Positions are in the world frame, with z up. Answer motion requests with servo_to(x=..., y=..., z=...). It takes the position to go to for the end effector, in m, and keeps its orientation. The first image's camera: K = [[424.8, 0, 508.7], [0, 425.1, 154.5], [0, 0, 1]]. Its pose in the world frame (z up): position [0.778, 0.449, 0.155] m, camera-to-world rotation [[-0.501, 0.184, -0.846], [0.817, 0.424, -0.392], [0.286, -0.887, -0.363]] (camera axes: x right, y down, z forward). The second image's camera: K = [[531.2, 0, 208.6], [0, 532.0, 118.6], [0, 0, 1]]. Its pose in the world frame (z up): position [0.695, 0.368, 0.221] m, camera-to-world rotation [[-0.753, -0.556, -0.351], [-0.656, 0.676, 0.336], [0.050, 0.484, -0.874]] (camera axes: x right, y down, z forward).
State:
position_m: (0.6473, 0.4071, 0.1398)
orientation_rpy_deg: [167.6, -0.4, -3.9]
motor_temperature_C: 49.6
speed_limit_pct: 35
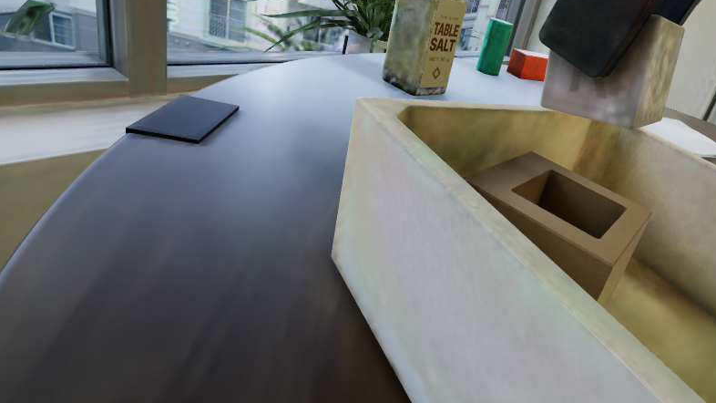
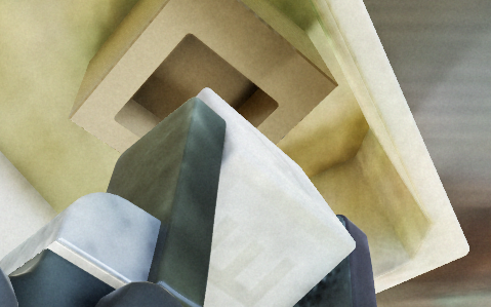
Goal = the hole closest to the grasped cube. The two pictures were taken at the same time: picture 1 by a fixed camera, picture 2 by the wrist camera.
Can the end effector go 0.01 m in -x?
servo_to(x=0.6373, y=0.4071, z=0.1398)
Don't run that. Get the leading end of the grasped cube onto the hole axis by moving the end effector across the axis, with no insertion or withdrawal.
servo_to(x=0.6483, y=0.4084, z=0.1398)
